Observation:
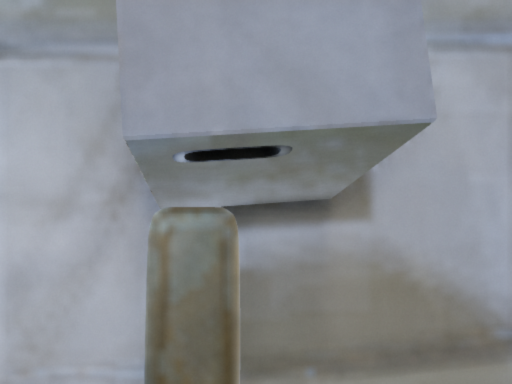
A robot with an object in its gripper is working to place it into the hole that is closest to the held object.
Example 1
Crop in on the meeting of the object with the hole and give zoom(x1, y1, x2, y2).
zoom(80, 40, 380, 340)
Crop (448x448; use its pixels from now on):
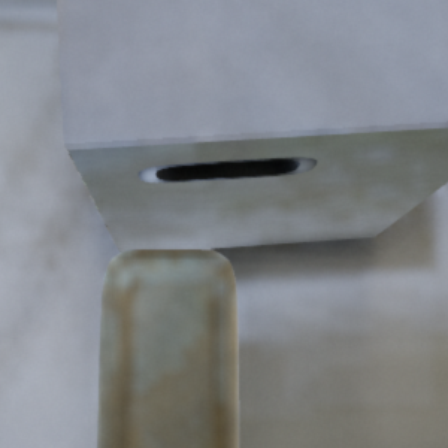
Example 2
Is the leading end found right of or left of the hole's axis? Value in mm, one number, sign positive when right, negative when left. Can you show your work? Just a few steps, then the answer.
Leading end at (170, 250), hole at (228, 170)
Gap along the axis ≈ 10.1 mm
Pushed straight in, it lands at (164, 160)
Its miss has a component of 62.6 px left
Scale that way ≈ 8.71 px/mm
Offset = 62.6 / 8.71 = 7.2 mm
=> -7.2
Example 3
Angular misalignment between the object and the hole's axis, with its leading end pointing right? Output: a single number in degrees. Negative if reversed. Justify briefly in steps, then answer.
Leading end at (170, 250)
10 mm back along its center line: (169, 342)
If it were straight, that would be at (176, 342)
The difference has a component of 7.5 px left
At about 9.4 px/mm, that's 7.5 / 9.4 = 0.8 mm
Its rear end leans asin(0.8 / 10) = 5° that way, so its leading end points right
=> 5
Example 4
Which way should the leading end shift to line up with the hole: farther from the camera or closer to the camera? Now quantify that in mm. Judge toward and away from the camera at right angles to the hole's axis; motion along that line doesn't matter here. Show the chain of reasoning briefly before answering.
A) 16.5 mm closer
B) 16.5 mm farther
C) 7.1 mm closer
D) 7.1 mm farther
Leading end at (170, 250), hole at (228, 170)
Gap along the axis ≈ 10.1 mm
Pushed straight in, it lands at (164, 160)
Its miss has a component of 14.7 px closer to the camera
Scale that way ≈ 2.06 px/mm
Offset = 14.7 / 2.06 = 7.1 mm
=> D
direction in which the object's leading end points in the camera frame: [0.00, -0.98, 0.17]
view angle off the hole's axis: 77°
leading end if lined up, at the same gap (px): (234, 254)
